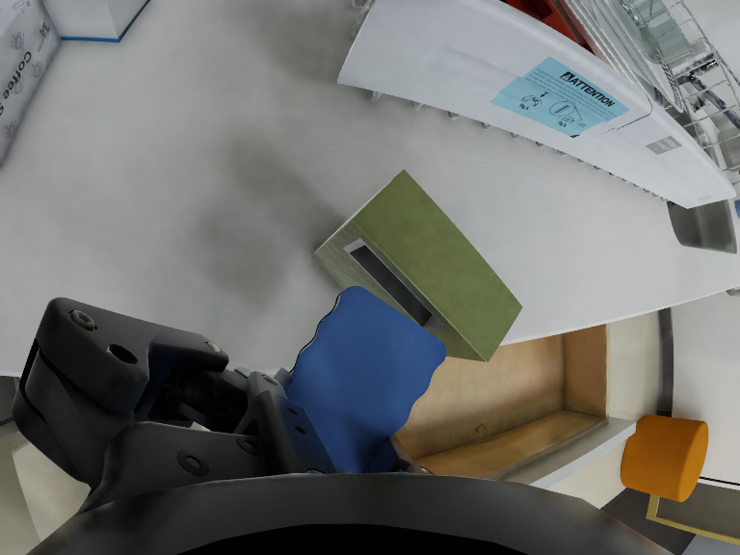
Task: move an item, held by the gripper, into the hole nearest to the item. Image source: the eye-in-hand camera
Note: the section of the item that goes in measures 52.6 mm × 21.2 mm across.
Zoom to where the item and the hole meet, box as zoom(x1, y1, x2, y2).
zoom(270, 190, 540, 460)
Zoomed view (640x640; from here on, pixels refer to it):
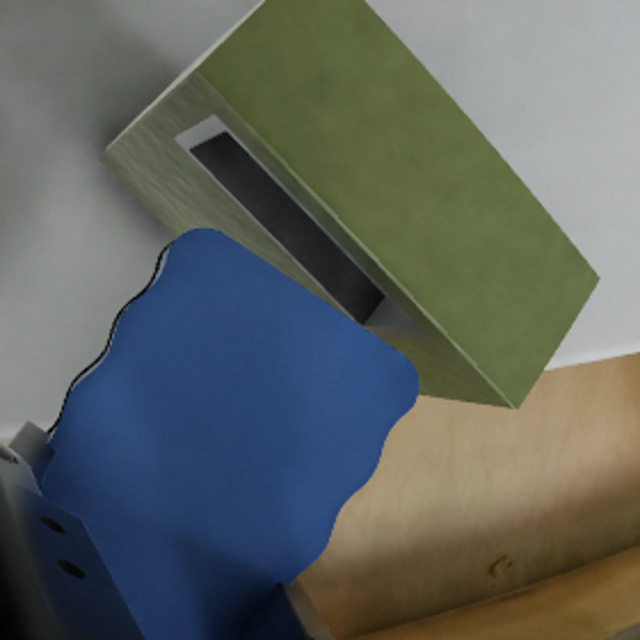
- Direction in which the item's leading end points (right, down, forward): [0.54, -0.81, 0.20]
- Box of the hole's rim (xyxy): [187, 128, 415, 327]
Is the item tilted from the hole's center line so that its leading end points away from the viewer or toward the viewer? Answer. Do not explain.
Toward
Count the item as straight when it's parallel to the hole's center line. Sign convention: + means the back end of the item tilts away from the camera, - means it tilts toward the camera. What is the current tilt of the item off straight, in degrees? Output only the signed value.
+8
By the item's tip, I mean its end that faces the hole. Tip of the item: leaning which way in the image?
Left
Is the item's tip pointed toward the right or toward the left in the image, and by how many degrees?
Toward the left, 7°
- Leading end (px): (304, 295)
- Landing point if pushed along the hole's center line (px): (338, 254)
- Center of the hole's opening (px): (299, 236)
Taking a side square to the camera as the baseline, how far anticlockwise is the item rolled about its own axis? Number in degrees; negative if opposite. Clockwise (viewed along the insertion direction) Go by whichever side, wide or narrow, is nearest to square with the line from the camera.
-10
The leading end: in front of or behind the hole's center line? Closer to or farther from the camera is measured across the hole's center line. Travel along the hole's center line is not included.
In front
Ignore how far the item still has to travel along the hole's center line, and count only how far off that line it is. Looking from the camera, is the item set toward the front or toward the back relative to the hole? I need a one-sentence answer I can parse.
It is set toward the front.
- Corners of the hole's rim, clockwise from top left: (187, 149), (223, 128), (415, 327), (361, 325)
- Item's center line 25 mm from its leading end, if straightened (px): (217, 398)
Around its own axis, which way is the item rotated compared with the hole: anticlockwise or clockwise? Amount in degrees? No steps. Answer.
9° anticlockwise
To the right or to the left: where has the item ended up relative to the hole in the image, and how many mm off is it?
To the right, 7.9 mm
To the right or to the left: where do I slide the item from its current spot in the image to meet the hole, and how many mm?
To the left, 7.9 mm
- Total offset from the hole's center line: 10.1 mm
